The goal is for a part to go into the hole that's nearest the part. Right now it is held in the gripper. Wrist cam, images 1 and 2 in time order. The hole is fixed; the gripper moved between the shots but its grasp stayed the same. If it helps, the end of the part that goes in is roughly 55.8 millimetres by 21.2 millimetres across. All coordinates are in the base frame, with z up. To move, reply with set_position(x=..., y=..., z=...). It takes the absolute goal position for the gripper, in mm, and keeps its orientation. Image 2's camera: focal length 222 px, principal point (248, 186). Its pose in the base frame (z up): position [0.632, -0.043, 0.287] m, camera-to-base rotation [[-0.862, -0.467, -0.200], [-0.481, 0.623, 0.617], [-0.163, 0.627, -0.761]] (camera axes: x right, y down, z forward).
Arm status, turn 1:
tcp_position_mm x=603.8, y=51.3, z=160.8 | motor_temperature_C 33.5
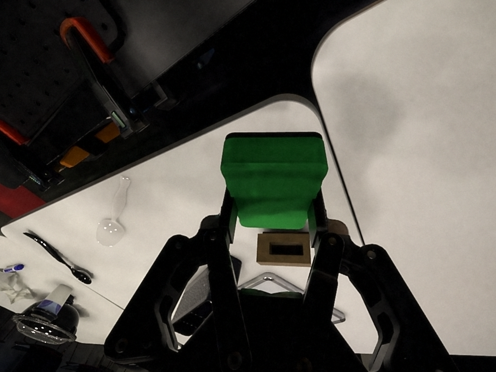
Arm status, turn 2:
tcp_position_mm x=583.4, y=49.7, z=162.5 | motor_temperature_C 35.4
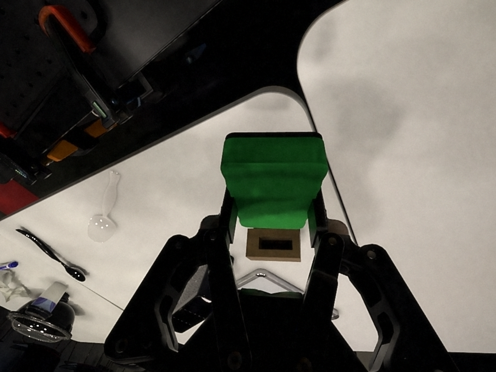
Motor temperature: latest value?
35.4 C
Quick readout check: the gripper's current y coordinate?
49.7 mm
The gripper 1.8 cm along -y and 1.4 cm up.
set_position(x=583.4, y=31.7, z=176.5)
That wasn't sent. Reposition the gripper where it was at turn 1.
set_position(x=603.8, y=51.3, z=160.8)
